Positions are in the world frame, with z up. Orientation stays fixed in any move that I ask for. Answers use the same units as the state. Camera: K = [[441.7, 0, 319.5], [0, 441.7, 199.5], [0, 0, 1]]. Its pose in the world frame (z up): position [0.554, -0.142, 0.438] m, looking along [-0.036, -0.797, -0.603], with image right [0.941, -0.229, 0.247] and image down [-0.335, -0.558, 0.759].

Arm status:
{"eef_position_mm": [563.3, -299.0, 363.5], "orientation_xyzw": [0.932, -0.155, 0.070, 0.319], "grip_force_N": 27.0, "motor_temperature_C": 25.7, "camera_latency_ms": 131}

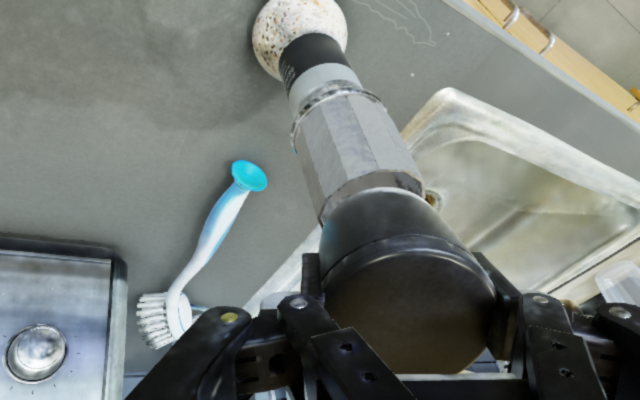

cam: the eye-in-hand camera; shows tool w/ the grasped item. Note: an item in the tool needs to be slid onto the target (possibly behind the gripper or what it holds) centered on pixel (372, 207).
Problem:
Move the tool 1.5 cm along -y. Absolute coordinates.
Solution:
[563.3, -314.0, 363.5]

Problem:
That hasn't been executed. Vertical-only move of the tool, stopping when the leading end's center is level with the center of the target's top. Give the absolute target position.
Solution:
[563.3, -299.0, 347.6]
